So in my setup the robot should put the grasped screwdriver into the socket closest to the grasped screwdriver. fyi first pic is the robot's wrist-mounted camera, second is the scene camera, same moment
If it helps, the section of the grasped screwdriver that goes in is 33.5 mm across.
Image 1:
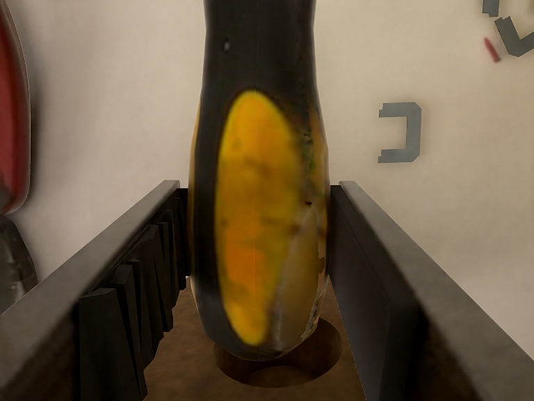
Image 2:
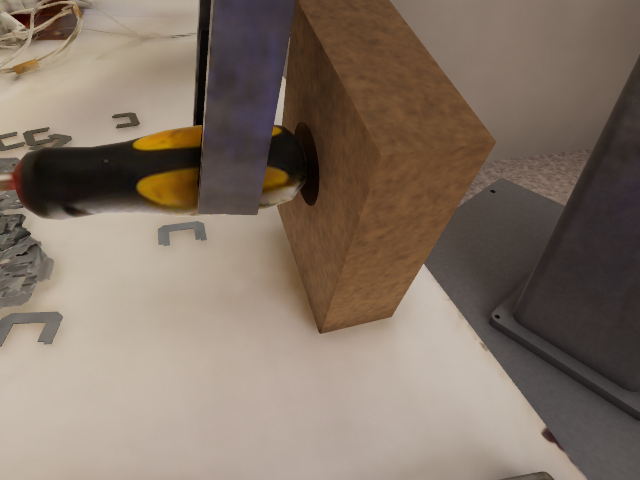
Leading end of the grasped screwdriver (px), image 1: (259, 343)
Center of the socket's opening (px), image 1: (277, 342)
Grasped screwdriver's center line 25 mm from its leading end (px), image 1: (260, 249)
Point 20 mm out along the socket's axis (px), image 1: (272, 271)
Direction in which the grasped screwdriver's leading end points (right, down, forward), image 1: [-0.02, 0.99, 0.16]
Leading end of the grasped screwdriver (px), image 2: (303, 162)
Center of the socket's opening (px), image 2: (305, 164)
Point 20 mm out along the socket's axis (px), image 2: (257, 170)
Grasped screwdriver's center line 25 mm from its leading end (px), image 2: (239, 168)
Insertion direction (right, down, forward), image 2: [0.94, -0.16, 0.29]
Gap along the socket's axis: 2 mm
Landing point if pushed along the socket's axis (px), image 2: (309, 161)
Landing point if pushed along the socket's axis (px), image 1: (259, 351)
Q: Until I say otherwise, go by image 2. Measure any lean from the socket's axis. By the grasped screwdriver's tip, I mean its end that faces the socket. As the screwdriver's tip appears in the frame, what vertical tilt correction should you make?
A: Tip tilted up
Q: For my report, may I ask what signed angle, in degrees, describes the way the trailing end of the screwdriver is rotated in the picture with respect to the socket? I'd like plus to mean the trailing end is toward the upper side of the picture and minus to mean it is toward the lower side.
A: +2°
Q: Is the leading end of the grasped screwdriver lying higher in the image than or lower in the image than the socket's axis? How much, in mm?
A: 1 mm higher
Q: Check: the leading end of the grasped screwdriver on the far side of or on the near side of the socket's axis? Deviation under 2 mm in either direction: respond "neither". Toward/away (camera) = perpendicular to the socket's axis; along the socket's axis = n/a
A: Near side
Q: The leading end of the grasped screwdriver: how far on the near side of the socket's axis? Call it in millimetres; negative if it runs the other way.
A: +6
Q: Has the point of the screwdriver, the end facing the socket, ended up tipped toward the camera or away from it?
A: Toward the camera
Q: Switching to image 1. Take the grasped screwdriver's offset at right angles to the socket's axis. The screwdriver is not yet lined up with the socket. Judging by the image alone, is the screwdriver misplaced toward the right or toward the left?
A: Toward the left
